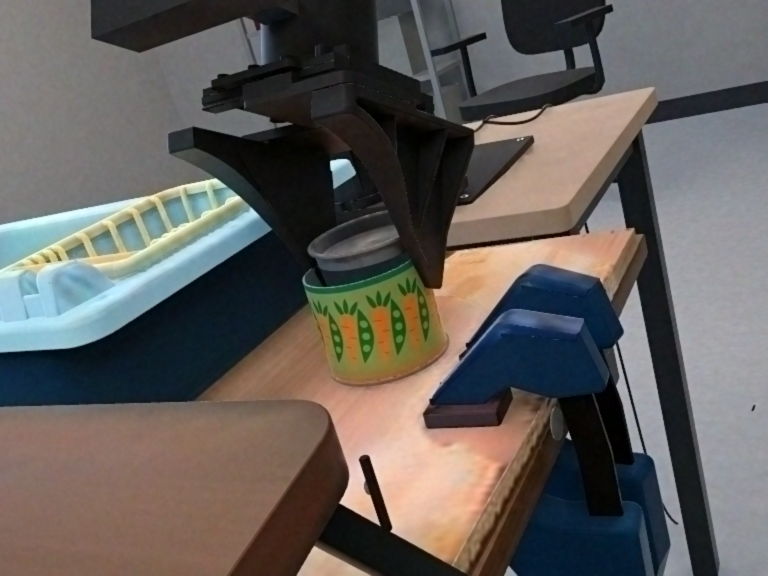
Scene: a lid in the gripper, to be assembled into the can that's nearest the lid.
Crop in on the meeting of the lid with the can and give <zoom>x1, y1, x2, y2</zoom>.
<zoom>260, 100, 540, 380</zoom>
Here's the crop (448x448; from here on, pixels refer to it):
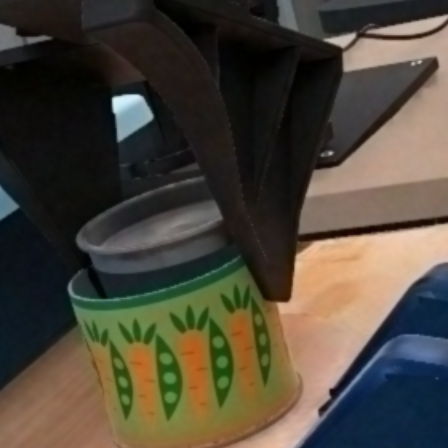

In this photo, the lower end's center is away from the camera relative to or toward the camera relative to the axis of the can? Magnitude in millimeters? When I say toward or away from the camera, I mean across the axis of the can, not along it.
9.0 mm away

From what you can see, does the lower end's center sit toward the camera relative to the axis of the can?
No

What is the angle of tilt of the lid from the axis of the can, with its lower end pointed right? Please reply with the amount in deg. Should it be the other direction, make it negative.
1.0
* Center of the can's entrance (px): (162, 259)
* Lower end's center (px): (180, 236)
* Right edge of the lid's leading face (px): (267, 208)
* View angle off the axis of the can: 73.8°
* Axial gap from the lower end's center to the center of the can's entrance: 3.2 mm
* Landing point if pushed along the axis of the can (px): (183, 245)
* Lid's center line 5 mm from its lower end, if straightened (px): (176, 222)
